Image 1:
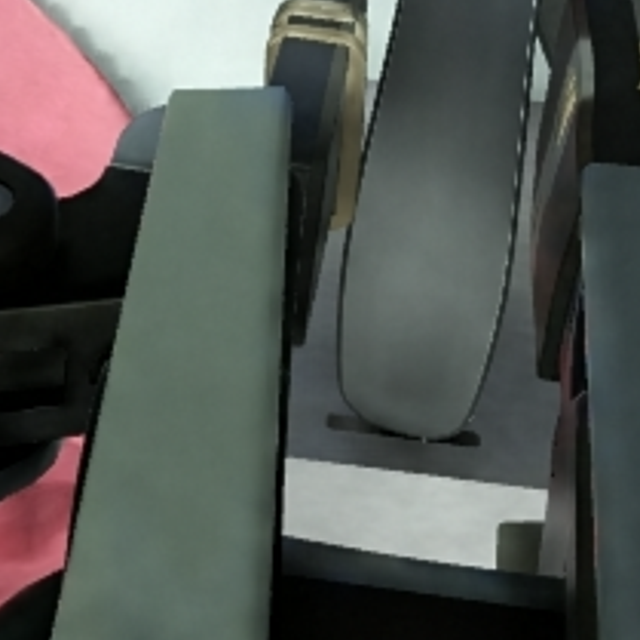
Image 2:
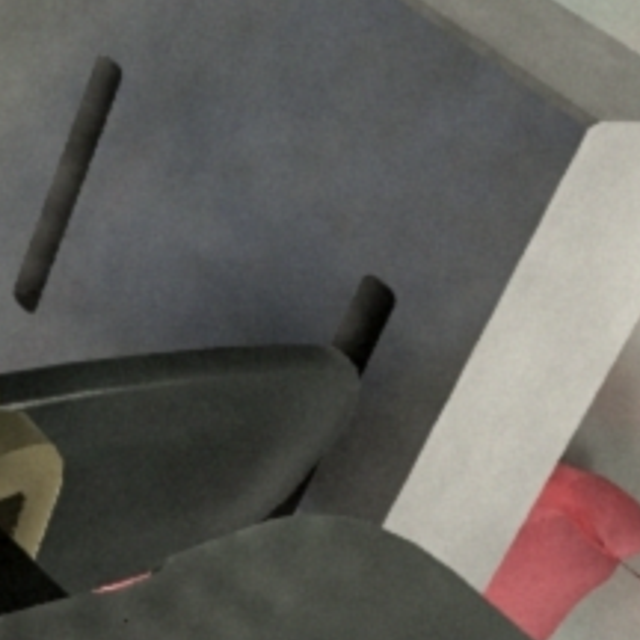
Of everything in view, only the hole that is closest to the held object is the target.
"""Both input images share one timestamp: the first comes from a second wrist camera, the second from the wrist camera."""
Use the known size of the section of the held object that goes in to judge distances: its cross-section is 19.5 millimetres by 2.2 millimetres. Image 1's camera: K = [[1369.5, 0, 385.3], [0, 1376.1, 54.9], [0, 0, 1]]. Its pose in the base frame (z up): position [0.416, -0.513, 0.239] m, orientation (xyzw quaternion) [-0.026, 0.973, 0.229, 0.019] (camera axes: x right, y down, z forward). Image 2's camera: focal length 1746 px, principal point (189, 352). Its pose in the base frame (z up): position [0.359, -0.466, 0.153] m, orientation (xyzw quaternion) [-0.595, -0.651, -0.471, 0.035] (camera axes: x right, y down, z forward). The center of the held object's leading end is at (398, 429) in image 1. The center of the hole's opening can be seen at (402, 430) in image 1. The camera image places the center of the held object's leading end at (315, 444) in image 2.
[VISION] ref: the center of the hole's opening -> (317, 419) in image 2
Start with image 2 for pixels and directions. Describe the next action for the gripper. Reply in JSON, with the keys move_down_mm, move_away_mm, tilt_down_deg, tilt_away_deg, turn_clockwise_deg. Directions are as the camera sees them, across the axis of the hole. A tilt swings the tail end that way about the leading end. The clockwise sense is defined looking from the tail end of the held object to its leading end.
{"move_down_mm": -1.5, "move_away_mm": 0.7, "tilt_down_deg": 0, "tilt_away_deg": 1, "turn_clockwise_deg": -12}
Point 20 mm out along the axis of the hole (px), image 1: (423, 306)
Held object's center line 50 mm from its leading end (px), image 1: (456, 91)
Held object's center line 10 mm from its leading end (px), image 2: (200, 467)
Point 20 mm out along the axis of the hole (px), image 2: (71, 460)
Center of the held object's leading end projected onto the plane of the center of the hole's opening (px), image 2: (330, 441)
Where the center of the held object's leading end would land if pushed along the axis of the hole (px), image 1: (397, 438)

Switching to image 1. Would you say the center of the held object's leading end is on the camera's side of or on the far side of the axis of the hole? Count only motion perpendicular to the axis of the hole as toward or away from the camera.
Camera's side

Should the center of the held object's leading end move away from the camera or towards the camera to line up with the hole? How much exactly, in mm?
Away, 1.6 mm

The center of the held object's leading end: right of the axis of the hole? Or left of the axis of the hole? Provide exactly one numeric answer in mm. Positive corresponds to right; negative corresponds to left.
-0.5

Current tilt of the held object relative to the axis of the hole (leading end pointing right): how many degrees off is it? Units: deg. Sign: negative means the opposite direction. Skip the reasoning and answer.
0
